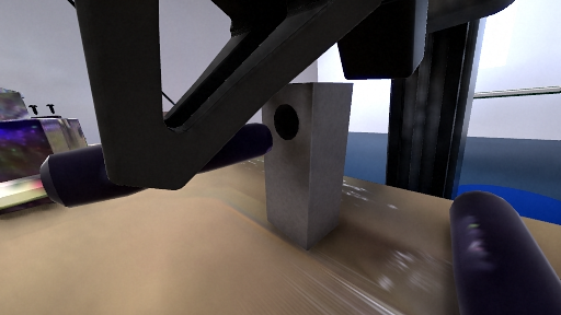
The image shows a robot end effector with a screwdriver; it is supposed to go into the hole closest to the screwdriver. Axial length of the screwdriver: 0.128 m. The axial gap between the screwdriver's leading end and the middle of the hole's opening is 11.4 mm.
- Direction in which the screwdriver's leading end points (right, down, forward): [0.74, -0.25, 0.62]
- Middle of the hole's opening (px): (285, 122)
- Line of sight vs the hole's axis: 47 deg
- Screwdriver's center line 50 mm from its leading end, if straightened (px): (90, 177)
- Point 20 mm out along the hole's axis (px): (245, 129)
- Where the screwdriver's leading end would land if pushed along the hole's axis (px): (286, 133)
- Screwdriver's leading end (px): (265, 137)
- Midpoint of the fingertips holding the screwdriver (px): (142, 176)
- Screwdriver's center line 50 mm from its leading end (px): (91, 179)
